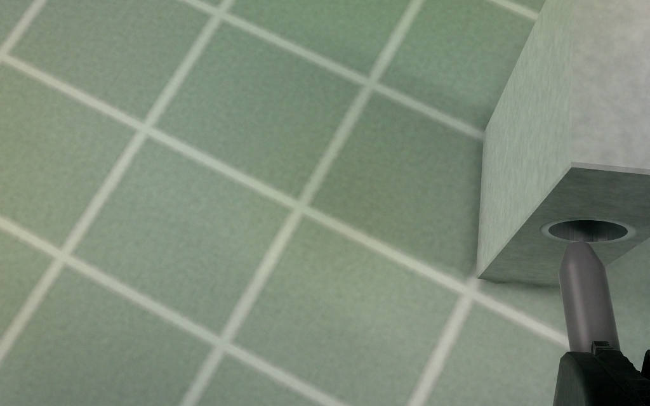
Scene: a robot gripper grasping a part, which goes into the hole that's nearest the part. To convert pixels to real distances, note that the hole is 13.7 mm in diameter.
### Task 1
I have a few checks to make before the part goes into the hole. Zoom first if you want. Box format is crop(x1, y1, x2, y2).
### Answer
crop(410, 160, 650, 400)
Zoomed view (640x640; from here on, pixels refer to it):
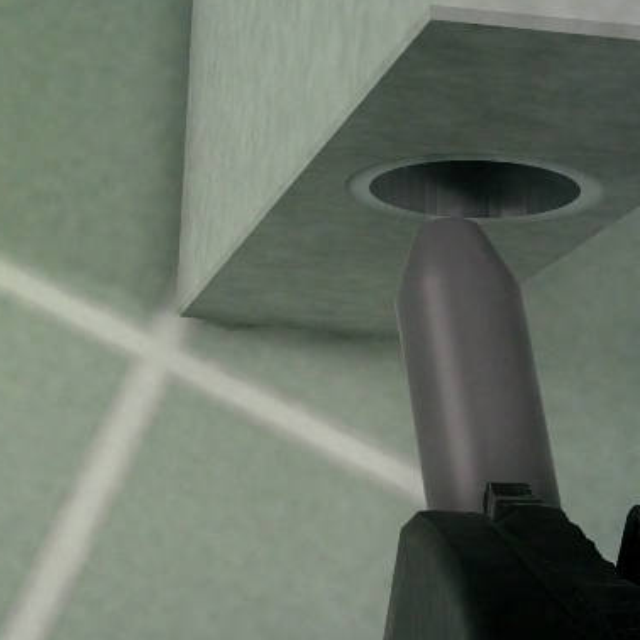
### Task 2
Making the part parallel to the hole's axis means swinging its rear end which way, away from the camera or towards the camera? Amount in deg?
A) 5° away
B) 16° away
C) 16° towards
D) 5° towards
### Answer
A
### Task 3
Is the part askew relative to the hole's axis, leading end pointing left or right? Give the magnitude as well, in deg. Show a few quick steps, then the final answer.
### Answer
Leading end at (445, 226)
10 mm back along its center line: (470, 369)
If it were straight, that would be at (444, 373)
The difference has a component of 25.9 px right
At about 16.25 px/mm, that's 25.9 / 16.25 = 1.6 mm
Its rear end leans asin(1.6 / 10) = 9° that way, so its leading end points left
Answer: left, 9°
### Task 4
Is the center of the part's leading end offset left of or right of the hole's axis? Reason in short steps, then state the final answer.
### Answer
Leading end at (445, 226), hole at (473, 190)
Gap along the axis ≈ 3.7 mm
Pushed straight in, it lands at (446, 174)
Its miss has a component of 26.7 px left
Scale that way ≈ 15.51 px/mm
Offset = 26.7 / 15.51 = 1.7 mm
Answer: left
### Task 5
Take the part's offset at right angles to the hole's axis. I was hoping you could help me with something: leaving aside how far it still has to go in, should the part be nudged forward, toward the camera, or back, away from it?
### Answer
back
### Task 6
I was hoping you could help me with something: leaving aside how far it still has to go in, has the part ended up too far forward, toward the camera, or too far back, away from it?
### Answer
forward
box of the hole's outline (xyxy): [369, 160, 580, 218]
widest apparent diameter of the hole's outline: 212 px
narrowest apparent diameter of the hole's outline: 58 px
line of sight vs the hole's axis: 73°
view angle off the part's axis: 70°
